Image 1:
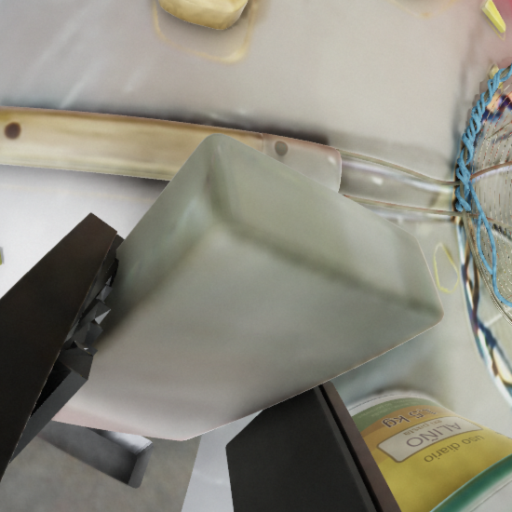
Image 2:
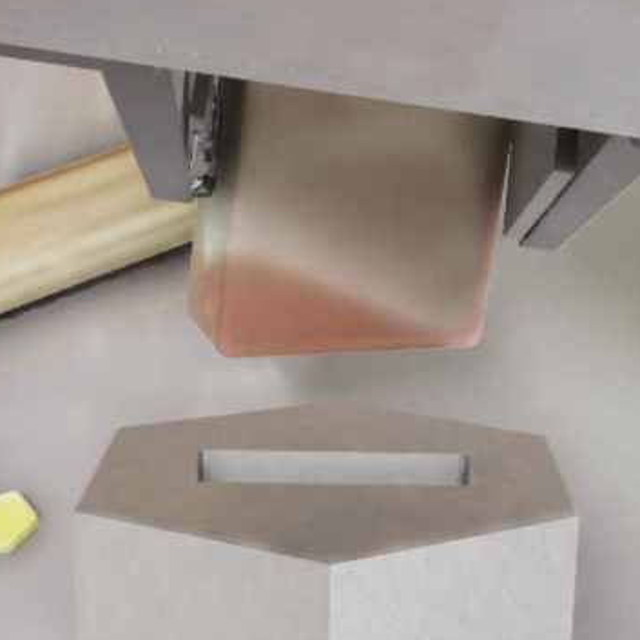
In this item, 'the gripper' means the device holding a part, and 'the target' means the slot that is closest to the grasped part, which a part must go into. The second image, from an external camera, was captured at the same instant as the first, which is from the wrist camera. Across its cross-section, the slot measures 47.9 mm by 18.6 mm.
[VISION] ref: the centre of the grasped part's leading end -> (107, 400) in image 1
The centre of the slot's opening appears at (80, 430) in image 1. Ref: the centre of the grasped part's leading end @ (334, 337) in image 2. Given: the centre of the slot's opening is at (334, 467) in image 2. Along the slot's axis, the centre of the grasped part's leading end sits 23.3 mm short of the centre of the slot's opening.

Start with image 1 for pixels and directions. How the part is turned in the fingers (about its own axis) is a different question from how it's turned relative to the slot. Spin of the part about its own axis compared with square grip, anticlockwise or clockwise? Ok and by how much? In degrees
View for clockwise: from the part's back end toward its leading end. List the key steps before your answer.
Across its leading end, its midline runs from (105, 431) to (109, 370)
Square in the fingers, that would run from (94, 427) to (119, 374)
So it's rolled about 21° anticlockwise
=> Anticlockwise, 21°

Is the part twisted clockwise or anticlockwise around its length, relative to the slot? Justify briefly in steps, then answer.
Across its leading end, its midline runs from (105, 431) to (109, 370)
Matched to the slot, that would run from (93, 427) to (119, 375)
So it's rolled about 22° anticlockwise
=> Anticlockwise

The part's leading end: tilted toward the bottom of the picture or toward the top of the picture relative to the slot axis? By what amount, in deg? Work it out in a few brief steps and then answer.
Leading end at (107, 400)
50 mm back along its center line: (216, 328)
If it were straight, that would be at (206, 288)
The difference has a component of 34.5 px toward the bottom of the picture
At about 3.99 px/mm, that's 34.5 / 3.99 = 8.6 mm
Its back end leans asin(8.6 / 50) = 10° that way, so its leading end points toward the top of the picture
=> Up, 10°

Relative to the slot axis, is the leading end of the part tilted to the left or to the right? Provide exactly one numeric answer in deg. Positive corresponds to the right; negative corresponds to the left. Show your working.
Leading end at (107, 400)
50 mm back along its center line: (216, 328)
If it were straight, that would be at (206, 288)
The difference has a component of 10.3 px to the right
At about 4.77 px/mm, that's 10.3 / 4.77 = 2.2 mm
Its back end leans asin(2.2 / 50) = 3° that way, so its leading end points to the left
=> -3
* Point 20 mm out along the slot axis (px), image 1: (104, 405)
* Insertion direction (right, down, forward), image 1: [-0.48, 0.67, 0.57]
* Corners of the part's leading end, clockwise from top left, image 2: (185, 321), (436, 314), (478, 352), (217, 362)
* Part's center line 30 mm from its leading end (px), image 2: (354, 166)
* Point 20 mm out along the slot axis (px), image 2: (337, 355)
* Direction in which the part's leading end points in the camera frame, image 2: [-0.18, 0.91, 0.38]
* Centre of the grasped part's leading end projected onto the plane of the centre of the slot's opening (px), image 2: (332, 468)
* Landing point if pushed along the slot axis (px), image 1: (79, 431)

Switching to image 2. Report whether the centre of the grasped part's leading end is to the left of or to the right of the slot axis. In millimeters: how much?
Left, 0.5 mm
